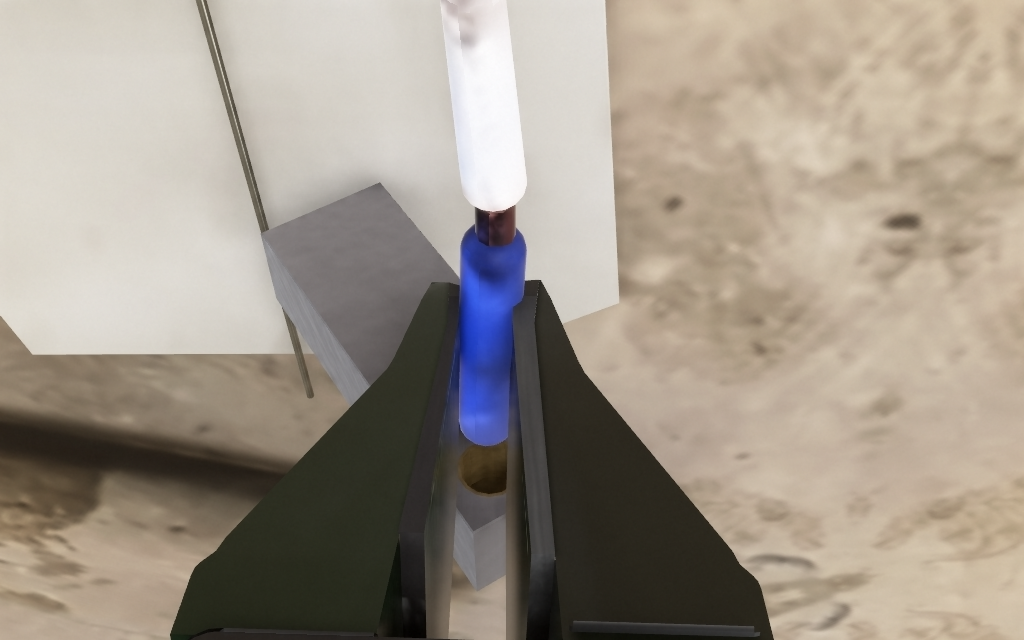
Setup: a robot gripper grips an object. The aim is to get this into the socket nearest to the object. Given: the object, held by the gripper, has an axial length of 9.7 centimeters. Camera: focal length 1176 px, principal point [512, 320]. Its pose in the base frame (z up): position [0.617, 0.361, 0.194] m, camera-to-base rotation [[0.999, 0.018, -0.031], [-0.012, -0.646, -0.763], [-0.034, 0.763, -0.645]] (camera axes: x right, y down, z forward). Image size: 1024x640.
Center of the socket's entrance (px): [491, 467]
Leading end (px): [487, 429]
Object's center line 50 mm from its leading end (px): [481, 242]
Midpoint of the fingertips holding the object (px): [488, 350]
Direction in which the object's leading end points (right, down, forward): [0.00, 0.62, 0.79]
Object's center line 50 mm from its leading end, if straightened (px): [478, 234]
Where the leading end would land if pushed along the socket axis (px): [487, 446]
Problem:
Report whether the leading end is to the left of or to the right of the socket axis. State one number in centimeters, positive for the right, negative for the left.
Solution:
-0.05
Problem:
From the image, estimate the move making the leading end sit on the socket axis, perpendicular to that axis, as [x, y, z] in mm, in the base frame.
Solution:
[0.8, 0.0, 4.5]
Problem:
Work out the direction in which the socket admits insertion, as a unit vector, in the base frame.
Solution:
[0.00, -1.00, 0.00]
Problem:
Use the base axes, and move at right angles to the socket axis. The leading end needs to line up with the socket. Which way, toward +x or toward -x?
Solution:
+x
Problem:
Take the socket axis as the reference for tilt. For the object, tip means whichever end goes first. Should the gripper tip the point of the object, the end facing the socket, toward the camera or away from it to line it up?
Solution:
Toward the camera
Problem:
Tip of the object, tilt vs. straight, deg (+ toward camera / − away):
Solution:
-2°
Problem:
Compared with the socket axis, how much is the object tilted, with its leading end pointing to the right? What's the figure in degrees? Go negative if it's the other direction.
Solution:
0
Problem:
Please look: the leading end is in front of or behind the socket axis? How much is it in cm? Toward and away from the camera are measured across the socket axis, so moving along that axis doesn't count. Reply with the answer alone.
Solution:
Behind, 0.45 cm
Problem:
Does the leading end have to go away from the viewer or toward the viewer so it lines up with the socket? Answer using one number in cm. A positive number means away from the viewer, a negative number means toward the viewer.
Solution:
-0.45
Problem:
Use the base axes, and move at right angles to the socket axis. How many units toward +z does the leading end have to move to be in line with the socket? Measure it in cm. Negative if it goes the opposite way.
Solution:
0.45
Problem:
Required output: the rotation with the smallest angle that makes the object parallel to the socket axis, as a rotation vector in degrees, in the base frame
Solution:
[-2, 0, 1]
